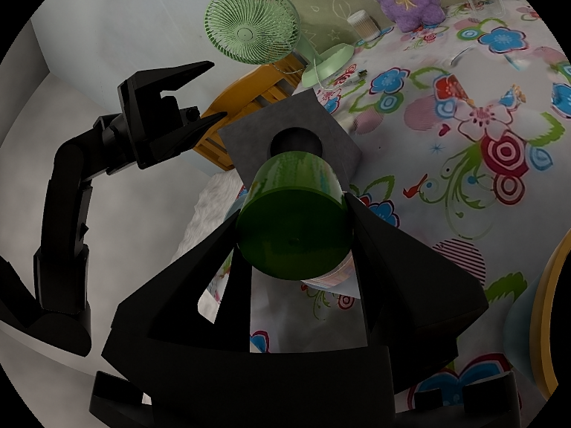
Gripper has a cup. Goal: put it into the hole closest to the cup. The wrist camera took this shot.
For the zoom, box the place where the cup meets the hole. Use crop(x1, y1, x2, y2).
crop(170, 70, 390, 290)
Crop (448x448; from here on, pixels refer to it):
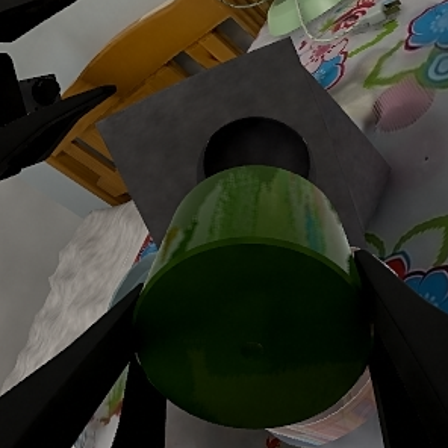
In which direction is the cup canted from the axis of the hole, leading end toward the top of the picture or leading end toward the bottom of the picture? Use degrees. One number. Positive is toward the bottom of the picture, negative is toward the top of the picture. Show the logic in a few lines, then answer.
Leading end at [256, 251]
30 mm back along its center line: [253, 309]
If it were straight, that would be at [255, 299]
The difference has a component of 10.6 px toward the bottom of the picture
At about 3.77 px/mm, that's 10.6 / 3.77 = 2.8 mm
Its tail end leans asin(2.8 / 30) = 5° that way, so its leading end points toward the top of the picture
So: -5
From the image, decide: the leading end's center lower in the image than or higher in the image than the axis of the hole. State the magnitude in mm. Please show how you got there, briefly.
Leading end at [256, 251], hole at [256, 176]
Gap along the axis ≈ 71.3 mm
Pushed straight in, it lands at [257, 191]
Its miss has a component of 14.9 px toward the bottom of the picture
Scale that way ≈ 2.21 px/mm
Offset = 14.9 / 2.21 = 6.7 mm
So: Lower, 6.7 mm
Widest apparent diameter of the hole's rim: 120 px
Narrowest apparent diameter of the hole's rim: 115 px
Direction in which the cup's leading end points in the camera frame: [0.06, -0.54, 0.84]
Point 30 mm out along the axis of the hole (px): [256, 193]
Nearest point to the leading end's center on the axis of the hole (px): [255, 229]
